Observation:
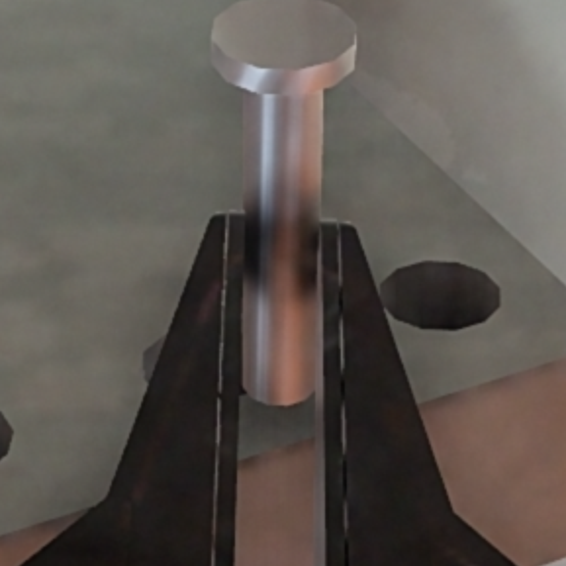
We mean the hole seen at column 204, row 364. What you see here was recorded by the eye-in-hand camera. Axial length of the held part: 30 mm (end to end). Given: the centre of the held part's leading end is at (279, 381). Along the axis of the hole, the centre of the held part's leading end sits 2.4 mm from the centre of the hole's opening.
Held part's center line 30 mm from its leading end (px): (284, 31)
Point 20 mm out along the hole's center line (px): (200, 135)
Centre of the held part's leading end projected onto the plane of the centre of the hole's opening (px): (279, 408)

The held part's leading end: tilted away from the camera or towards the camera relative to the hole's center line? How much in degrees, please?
Away, 4°

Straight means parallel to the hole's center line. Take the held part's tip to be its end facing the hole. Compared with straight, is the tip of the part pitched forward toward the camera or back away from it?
The tip is pitched back away from the camera.

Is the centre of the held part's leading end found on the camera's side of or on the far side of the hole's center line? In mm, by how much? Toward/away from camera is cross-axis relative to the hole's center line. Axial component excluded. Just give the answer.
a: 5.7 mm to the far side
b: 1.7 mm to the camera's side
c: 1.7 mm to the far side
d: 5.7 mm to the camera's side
d

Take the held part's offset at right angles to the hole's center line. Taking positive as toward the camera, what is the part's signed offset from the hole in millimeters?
+5.7 mm

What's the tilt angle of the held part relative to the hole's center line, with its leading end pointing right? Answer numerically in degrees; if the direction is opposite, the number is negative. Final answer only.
-1
